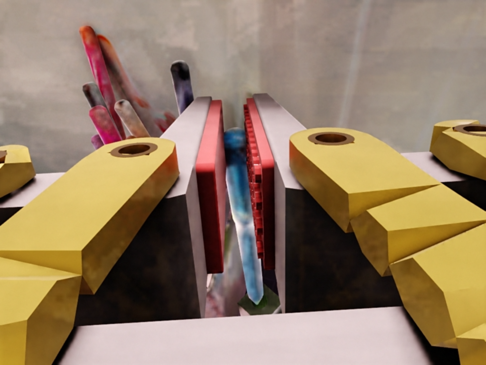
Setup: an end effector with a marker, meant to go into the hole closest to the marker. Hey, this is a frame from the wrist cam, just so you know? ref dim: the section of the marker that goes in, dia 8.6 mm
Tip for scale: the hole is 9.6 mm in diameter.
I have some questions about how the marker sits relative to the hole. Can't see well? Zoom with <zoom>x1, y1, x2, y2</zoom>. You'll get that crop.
<zoom>210, 250, 310, 350</zoom>
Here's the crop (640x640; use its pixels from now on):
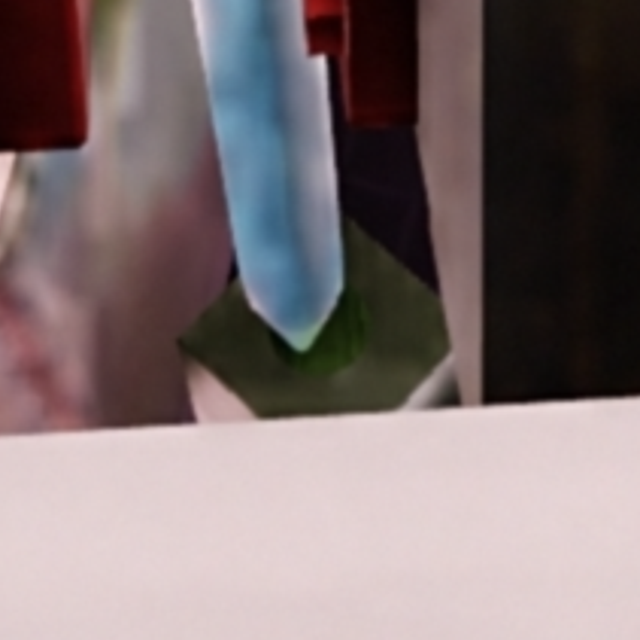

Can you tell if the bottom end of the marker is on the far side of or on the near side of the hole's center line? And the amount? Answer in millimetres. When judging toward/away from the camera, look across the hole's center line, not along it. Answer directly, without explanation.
Near side, 4 mm

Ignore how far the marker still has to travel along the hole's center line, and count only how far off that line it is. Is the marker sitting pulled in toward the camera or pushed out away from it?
Pulled in toward the camera, 4 mm.

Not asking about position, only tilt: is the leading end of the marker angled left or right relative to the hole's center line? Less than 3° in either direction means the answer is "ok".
ok

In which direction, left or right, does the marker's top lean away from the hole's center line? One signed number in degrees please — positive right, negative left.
1

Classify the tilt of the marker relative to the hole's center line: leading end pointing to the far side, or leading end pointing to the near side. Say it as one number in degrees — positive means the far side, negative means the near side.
-1

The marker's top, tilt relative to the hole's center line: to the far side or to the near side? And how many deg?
Far side, 1°
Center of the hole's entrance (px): (318, 323)
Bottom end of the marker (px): (301, 342)
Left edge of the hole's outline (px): (267, 331)
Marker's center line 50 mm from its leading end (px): (266, 77)
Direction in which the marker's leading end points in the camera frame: [0.08, 0.65, 0.76]
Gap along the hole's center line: 7 mm
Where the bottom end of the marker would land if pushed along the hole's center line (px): (305, 370)
